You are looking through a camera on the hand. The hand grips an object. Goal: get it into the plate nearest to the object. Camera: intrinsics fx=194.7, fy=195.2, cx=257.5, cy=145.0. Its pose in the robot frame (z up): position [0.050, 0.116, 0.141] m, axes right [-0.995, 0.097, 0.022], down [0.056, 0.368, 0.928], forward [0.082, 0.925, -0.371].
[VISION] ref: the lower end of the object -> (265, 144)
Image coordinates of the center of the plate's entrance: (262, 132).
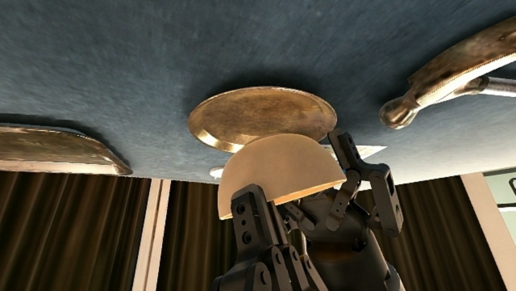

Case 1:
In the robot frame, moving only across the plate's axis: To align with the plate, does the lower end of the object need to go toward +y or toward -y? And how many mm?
Unclear from this view: somewhere between 15.0 mm -y and 5.0 mm -y. A closer look or another angle would help.
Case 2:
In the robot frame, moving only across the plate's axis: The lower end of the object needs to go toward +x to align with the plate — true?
Yes
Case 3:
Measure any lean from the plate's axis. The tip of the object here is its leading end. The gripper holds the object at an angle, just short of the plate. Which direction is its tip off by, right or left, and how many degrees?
Left, 15 degrees
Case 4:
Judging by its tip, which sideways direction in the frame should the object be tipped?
Right
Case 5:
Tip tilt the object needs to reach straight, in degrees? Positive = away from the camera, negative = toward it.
+2°
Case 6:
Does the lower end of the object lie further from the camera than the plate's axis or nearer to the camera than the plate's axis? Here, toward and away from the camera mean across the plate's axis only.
Further
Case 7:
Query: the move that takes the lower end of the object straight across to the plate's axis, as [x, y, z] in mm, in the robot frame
[1.8, -9.0, 0.0]
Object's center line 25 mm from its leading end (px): (272, 167)
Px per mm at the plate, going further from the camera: 0.4
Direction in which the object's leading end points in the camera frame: [-0.28, -0.90, 0.33]
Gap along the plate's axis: 9.3 mm
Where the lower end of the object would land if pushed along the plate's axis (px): (265, 135)
